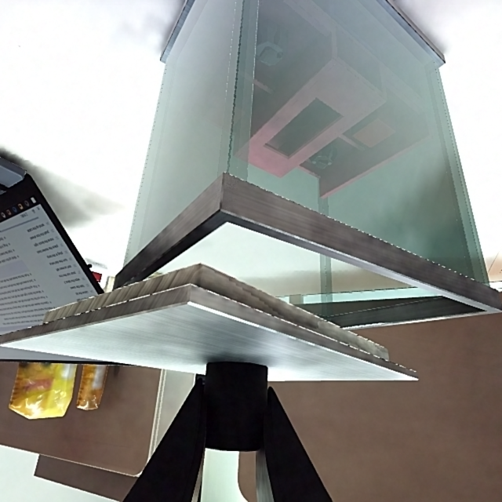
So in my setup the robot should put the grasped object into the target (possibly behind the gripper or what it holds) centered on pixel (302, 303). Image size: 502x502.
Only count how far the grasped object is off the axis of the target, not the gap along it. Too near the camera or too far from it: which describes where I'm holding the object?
Too near the camera.
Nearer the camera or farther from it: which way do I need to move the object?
Farther from it.
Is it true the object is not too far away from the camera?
Yes
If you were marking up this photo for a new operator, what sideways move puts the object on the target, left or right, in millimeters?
Right, 22.4 mm
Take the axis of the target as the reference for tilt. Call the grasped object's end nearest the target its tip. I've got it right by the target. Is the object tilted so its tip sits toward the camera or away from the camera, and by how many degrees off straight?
Tip away from the camera, 3.8°
